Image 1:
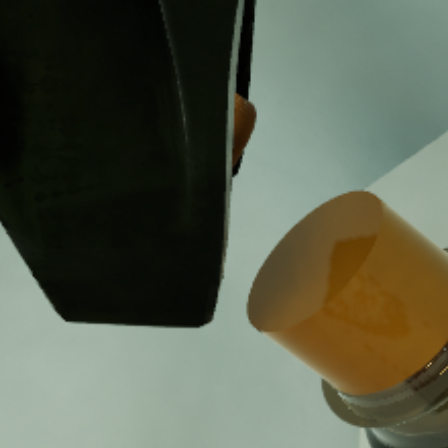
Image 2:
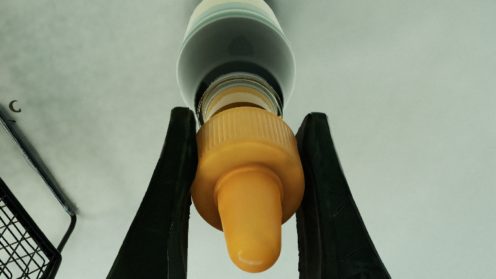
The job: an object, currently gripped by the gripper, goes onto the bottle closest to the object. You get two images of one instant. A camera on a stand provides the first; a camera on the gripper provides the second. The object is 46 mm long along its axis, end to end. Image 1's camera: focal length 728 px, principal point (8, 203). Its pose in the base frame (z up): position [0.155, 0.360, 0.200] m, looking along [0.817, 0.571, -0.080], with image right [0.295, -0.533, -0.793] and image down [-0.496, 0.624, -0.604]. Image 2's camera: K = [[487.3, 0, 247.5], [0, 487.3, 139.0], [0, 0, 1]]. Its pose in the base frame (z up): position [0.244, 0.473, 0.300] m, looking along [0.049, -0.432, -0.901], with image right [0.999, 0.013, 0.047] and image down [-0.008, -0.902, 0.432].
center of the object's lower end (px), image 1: (177, 188)
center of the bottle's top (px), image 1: (309, 260)
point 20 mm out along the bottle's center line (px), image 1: (203, 176)
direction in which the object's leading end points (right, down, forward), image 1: [0.77, 0.63, 0.08]
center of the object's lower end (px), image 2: (244, 155)
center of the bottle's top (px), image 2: (241, 136)
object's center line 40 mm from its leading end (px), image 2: (255, 244)
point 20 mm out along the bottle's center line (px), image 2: (243, 165)
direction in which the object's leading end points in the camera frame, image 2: [-0.07, -0.46, 0.88]
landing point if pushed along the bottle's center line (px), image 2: (241, 125)
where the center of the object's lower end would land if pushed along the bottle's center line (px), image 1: (288, 275)
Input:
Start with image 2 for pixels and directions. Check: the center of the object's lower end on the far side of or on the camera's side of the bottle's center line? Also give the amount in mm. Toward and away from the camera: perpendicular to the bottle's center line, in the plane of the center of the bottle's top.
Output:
camera's side, 4.1 mm
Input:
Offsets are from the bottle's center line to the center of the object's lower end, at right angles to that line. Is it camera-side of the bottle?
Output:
Yes.
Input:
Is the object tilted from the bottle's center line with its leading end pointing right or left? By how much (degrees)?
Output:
left, 1 degree
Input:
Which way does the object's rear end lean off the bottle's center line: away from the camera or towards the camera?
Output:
away
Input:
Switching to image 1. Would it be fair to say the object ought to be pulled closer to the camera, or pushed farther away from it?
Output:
pulled
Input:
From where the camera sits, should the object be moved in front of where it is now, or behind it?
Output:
in front
